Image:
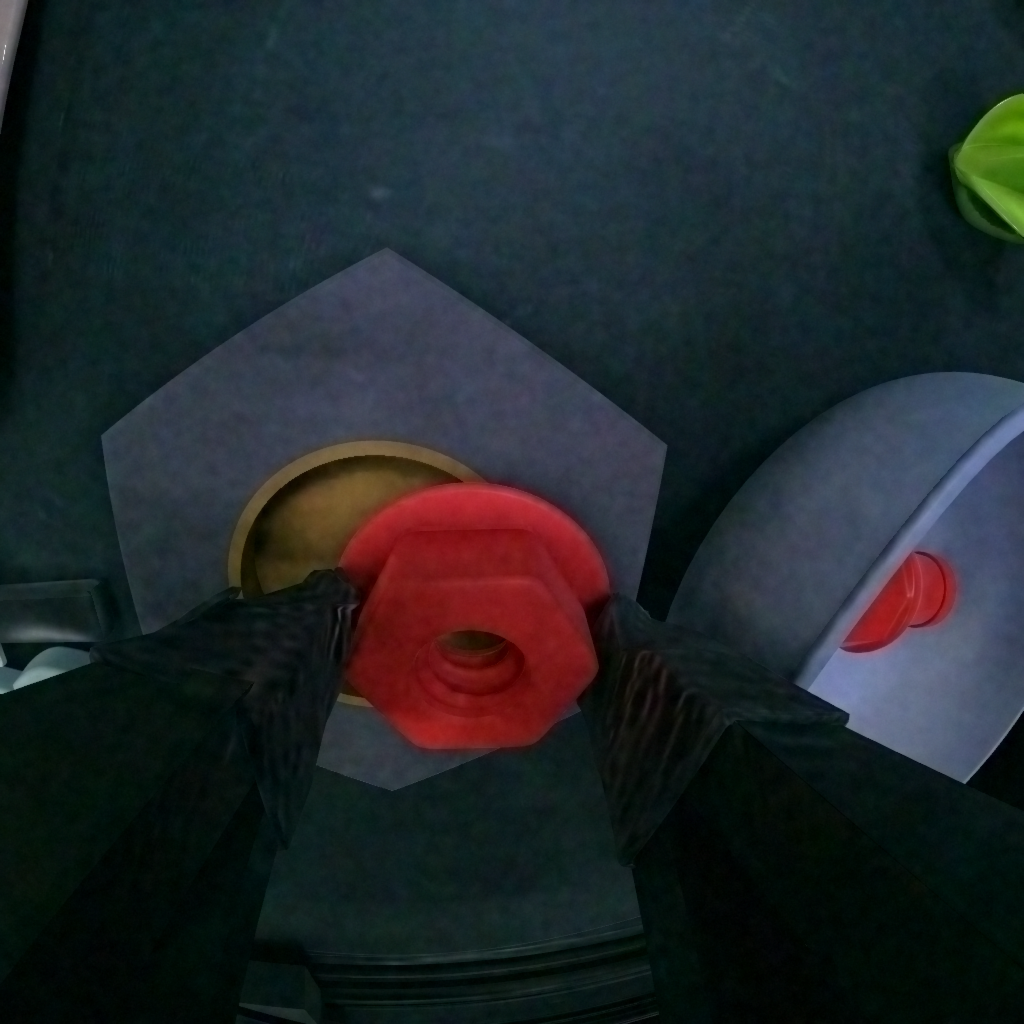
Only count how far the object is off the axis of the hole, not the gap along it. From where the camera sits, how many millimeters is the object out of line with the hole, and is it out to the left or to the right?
11.8 mm, to the right
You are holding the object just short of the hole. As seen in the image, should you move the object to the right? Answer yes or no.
No
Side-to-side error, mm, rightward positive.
11.8 mm
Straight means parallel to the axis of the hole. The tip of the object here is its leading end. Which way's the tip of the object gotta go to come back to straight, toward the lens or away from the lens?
Away
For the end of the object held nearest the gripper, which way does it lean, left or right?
left
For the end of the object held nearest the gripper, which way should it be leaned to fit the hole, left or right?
right
